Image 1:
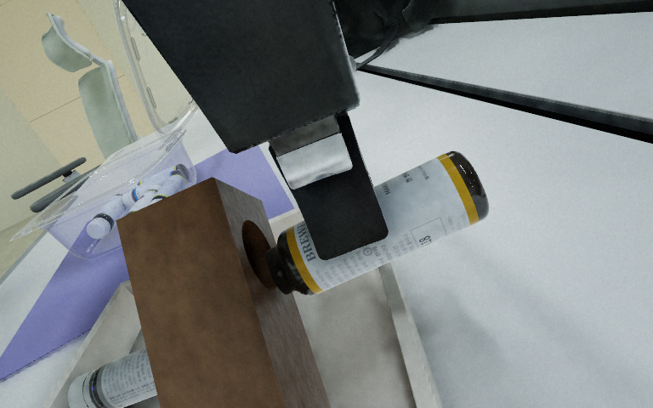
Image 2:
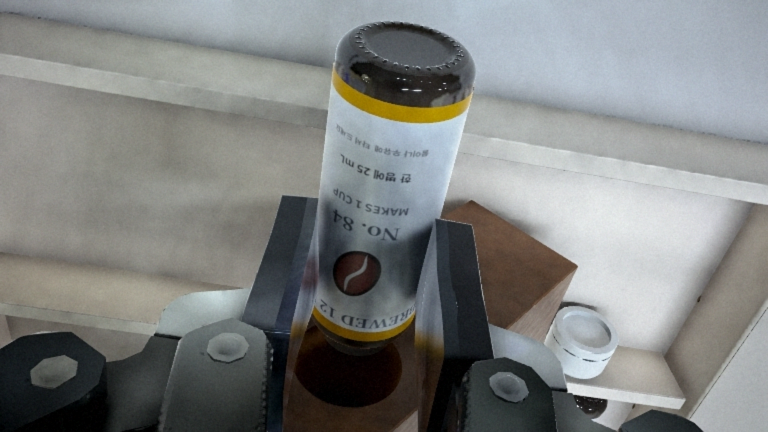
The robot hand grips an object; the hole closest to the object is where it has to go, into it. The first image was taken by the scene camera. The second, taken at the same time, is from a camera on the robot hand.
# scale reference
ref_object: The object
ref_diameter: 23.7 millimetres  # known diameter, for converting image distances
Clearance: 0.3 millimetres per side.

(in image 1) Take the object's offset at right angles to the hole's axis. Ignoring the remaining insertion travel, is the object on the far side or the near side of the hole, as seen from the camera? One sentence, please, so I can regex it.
It is on the far side.
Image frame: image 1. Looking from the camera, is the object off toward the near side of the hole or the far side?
Far side
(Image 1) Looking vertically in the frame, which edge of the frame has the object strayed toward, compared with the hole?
The bottom edge
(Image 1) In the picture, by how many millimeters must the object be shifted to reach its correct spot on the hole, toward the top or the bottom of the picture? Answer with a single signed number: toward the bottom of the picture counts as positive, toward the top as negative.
-7 mm
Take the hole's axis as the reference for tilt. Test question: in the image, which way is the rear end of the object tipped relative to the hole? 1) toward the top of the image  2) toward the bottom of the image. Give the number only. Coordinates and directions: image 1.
1
